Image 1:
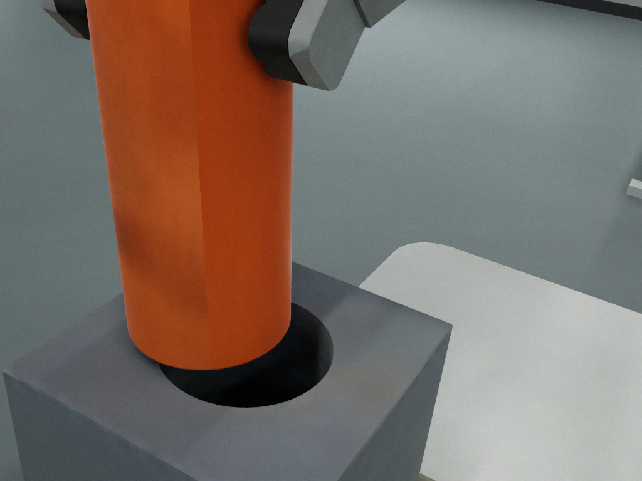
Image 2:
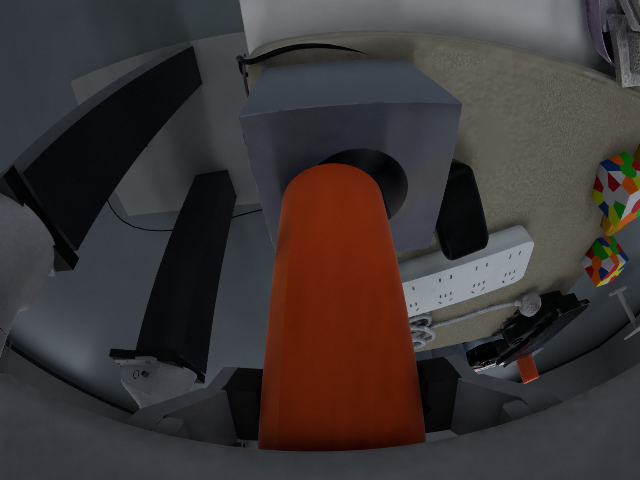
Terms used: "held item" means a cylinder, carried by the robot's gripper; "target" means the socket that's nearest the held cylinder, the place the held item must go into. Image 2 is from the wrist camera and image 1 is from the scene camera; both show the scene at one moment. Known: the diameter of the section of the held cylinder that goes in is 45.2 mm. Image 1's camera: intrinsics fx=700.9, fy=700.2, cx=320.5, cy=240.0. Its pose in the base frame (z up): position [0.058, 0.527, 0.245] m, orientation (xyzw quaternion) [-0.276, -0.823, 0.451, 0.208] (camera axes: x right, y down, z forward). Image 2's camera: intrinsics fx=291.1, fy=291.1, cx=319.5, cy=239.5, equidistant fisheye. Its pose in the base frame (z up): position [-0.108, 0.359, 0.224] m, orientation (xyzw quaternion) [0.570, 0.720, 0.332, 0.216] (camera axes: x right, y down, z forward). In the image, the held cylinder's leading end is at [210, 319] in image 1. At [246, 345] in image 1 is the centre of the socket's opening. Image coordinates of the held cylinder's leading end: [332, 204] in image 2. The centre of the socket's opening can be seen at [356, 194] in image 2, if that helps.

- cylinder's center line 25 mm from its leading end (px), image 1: [206, 242]
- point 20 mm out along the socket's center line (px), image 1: [249, 286]
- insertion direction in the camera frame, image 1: [-0.09, 0.86, 0.51]
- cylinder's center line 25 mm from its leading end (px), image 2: [334, 246]
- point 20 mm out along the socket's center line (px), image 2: [364, 224]
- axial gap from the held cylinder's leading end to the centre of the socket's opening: 4 mm
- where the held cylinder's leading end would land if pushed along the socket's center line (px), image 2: [331, 198]
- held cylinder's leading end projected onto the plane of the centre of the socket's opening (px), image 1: [210, 331]
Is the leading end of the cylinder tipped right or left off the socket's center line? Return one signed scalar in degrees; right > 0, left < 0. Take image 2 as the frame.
4
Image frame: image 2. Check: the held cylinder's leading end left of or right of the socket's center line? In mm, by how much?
12 mm left
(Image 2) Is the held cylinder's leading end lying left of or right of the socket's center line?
left
